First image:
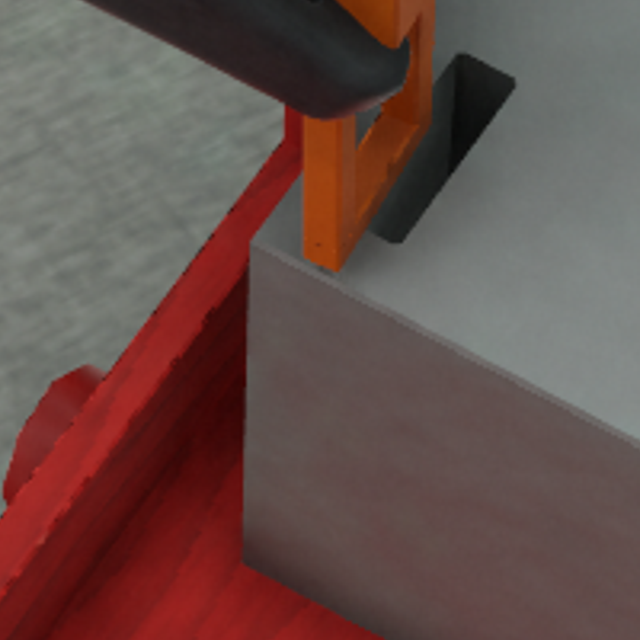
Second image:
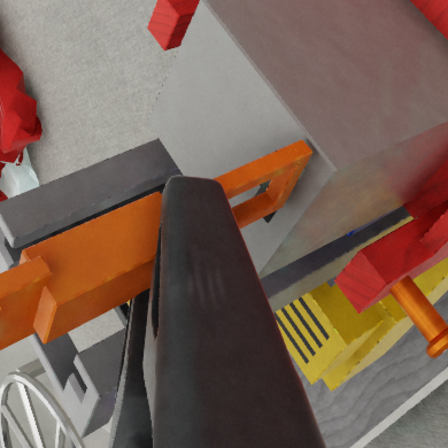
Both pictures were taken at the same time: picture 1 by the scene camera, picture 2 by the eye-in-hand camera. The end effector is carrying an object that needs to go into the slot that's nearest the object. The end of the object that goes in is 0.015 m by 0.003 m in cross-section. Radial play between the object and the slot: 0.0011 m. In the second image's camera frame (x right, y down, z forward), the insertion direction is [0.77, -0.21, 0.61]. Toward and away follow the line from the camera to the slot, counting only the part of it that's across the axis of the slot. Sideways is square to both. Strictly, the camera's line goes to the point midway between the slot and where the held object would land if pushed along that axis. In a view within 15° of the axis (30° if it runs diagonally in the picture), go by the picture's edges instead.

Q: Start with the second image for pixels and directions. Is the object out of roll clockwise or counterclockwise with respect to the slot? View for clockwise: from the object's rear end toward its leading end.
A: counterclockwise
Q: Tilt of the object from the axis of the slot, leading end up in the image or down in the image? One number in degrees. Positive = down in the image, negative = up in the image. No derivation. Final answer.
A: -2
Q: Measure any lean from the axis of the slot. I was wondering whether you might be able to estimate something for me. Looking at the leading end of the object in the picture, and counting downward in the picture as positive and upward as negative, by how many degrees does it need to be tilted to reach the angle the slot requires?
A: +2°
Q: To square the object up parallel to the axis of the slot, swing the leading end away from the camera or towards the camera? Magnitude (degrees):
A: 0°
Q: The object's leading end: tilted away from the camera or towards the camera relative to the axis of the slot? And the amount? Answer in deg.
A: 0°
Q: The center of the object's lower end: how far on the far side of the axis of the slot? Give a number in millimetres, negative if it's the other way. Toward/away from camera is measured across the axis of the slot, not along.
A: -6.3
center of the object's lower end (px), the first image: [367, 190]
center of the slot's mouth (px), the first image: [429, 147]
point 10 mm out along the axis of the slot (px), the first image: [435, 67]
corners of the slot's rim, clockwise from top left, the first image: [459, 49], [520, 80], [399, 247], [337, 215]
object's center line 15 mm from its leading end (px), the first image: [369, 67]
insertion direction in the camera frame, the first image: [-0.03, 0.49, 0.87]
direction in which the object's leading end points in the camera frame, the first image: [-0.01, 0.51, 0.86]
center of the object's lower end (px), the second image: [292, 173]
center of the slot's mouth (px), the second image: [277, 185]
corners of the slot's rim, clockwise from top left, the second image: [287, 144], [306, 168], [267, 224], [251, 200]
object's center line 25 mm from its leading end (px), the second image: [171, 231]
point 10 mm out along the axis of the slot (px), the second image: [232, 205]
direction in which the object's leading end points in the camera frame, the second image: [0.75, -0.24, 0.62]
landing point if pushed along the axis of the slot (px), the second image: [296, 172]
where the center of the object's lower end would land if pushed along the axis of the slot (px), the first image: [367, 198]
